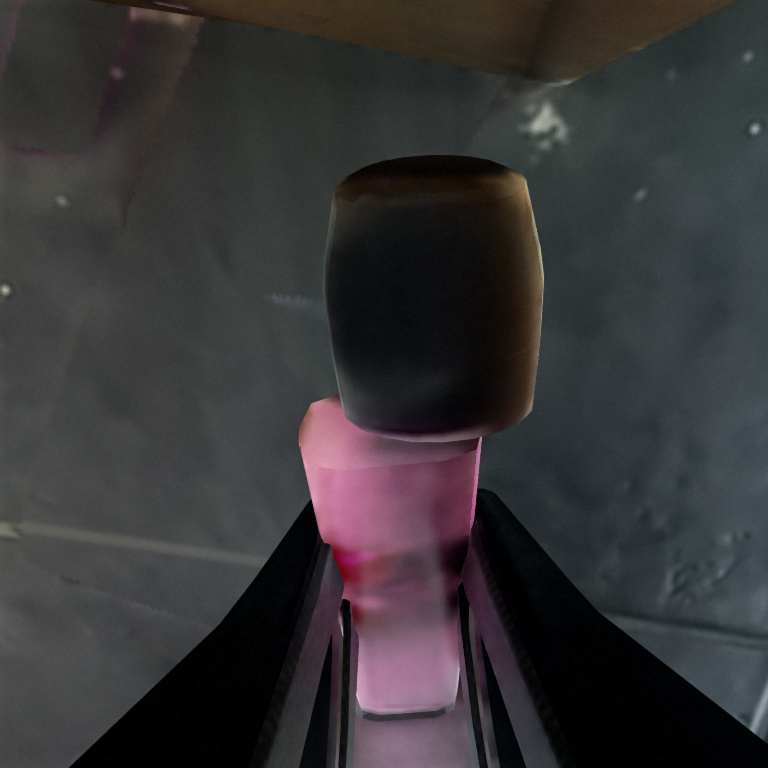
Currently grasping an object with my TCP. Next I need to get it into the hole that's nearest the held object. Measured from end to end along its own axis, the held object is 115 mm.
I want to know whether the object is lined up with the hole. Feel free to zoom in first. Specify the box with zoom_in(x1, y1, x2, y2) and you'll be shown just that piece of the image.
zoom_in(200, 378, 590, 768)
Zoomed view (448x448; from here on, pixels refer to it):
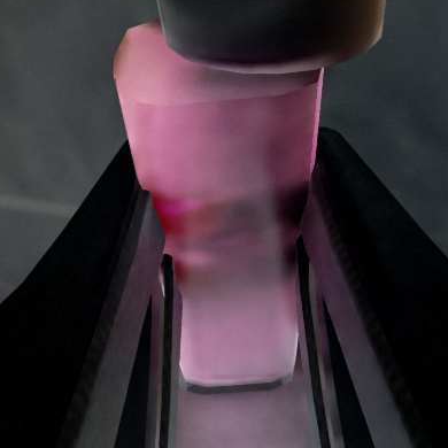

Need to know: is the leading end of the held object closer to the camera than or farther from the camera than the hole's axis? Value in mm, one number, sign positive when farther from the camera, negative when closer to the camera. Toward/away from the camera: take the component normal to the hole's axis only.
0

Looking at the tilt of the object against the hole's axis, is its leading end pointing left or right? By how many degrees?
right, 1 degree

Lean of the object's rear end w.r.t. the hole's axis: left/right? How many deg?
left, 1 degree

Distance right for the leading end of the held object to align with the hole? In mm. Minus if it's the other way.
-1

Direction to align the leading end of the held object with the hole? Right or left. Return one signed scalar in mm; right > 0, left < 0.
-1

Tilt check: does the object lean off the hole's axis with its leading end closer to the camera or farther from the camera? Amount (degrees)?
farther, 4 degrees

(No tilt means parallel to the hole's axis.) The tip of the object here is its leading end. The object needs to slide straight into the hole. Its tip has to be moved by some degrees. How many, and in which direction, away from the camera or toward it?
4 degrees, toward the camera.
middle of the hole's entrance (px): [233, 355]
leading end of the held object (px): [237, 352]
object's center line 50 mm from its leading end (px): [227, 220]
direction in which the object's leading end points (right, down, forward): [0.05, 0.67, 0.74]
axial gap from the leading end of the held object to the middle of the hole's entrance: 1 mm
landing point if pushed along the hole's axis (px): [237, 355]
